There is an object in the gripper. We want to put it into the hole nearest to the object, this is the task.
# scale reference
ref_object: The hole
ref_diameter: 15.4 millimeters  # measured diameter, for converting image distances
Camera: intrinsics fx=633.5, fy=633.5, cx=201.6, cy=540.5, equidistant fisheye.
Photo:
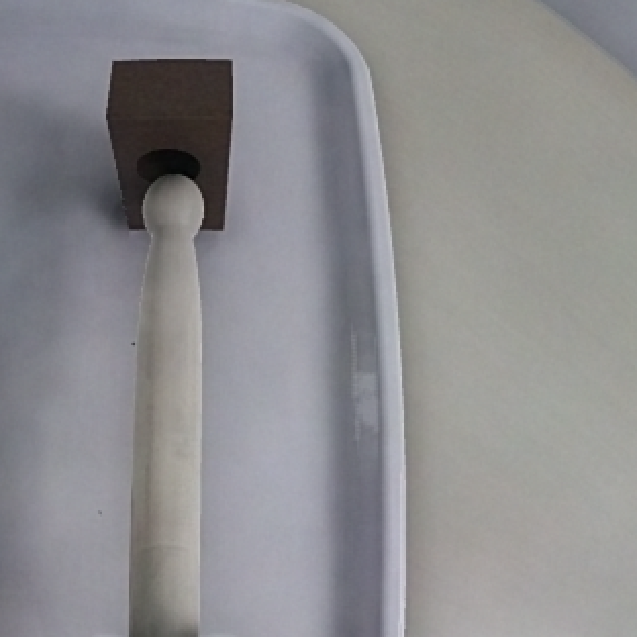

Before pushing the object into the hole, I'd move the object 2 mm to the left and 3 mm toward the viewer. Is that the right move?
Not yet. Swing the object's back end 4° away from the viewer, pivoting on its leading end. Then make that move, and guide it straight in.
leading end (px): (174, 178)
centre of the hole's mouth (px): (168, 167)
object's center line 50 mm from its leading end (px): (168, 364)
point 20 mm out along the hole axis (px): (165, 237)
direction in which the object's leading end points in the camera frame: [0.01, -1.00, 0.10]
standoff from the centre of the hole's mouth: 1 mm
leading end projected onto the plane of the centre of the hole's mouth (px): (174, 175)
